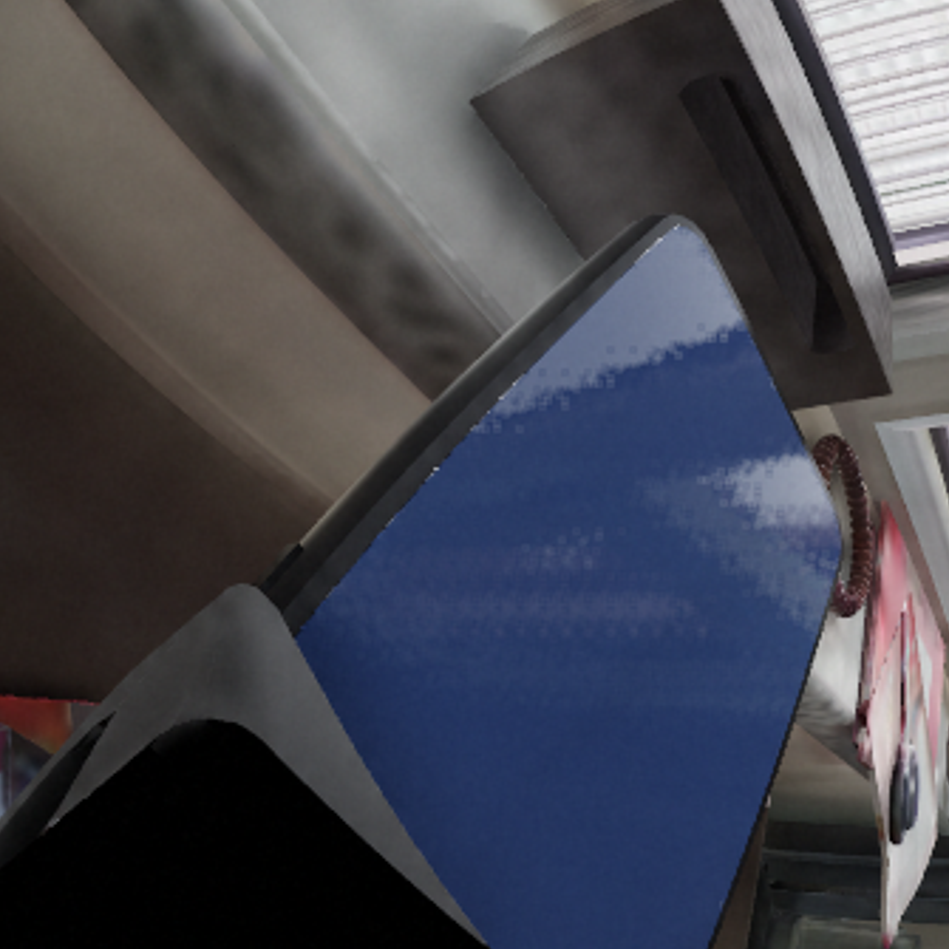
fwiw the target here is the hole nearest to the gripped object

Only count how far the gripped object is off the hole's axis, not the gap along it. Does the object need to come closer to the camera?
Yes.
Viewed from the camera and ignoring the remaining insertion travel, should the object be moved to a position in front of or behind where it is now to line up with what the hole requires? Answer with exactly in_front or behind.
in_front
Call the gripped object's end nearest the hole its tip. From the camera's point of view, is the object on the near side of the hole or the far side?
The far side.
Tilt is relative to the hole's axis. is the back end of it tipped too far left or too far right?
left
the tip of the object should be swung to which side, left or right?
left
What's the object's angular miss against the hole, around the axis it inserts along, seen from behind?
5.5 degrees counterclockwise
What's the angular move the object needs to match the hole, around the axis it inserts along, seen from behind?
5.5 degrees clockwise
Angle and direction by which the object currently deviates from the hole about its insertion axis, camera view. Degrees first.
5.5° counterclockwise
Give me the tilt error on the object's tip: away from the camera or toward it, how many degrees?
Away from the camera, 13.2°
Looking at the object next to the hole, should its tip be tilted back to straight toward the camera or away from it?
Its tip should be tilted back toward the camera.
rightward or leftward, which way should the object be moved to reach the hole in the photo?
leftward
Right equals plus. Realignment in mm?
-1.2 mm
